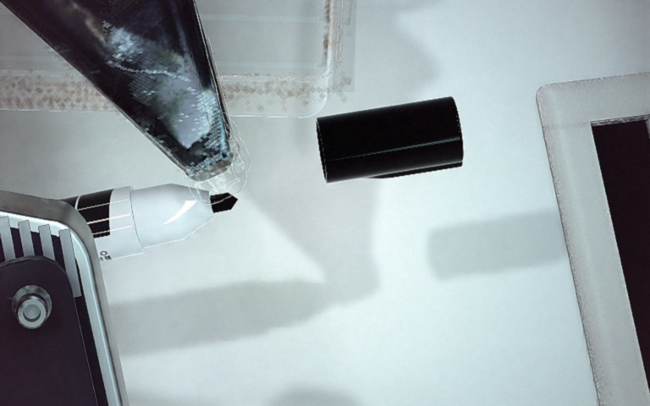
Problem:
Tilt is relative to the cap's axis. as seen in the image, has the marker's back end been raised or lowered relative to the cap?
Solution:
it's been lowered.
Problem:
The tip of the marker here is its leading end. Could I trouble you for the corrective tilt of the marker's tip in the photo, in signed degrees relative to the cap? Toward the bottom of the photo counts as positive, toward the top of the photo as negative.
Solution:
+2.2°
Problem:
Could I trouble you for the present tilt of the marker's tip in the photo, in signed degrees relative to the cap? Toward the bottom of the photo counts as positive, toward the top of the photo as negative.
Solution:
-2.2°
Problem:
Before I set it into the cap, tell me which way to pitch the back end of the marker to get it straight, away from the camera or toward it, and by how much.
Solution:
Toward the camera by 5.6°
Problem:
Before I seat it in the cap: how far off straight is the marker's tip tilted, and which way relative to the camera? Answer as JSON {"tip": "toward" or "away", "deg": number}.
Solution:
{"tip": "toward", "deg": 5.6}
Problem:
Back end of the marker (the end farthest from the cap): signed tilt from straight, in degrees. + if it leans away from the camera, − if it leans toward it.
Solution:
5.6°
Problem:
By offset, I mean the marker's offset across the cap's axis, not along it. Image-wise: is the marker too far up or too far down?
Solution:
Too far down
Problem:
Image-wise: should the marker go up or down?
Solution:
Up
